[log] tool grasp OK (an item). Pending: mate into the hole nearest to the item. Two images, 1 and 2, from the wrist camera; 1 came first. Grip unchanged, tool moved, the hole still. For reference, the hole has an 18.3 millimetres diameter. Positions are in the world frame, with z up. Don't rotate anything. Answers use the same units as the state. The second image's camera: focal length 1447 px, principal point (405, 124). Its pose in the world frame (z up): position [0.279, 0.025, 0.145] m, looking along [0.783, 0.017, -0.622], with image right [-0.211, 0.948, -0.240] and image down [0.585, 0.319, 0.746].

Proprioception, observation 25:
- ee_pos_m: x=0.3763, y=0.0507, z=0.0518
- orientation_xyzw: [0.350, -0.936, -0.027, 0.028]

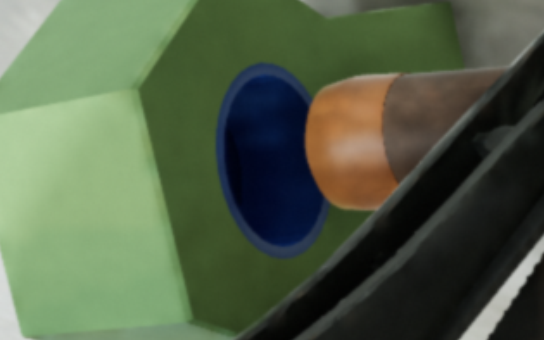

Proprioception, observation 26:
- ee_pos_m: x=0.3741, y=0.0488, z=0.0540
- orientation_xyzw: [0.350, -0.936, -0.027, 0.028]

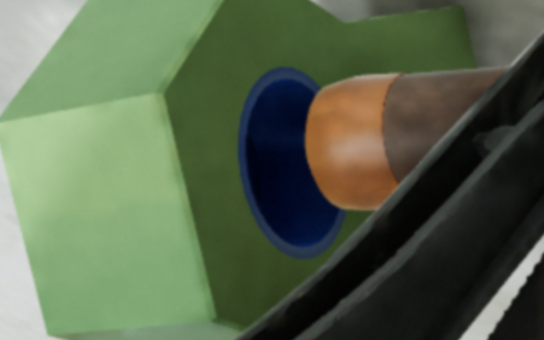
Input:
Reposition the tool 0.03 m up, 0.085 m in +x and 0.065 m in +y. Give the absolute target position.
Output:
x=0.4591, y=0.1138, z=0.0840
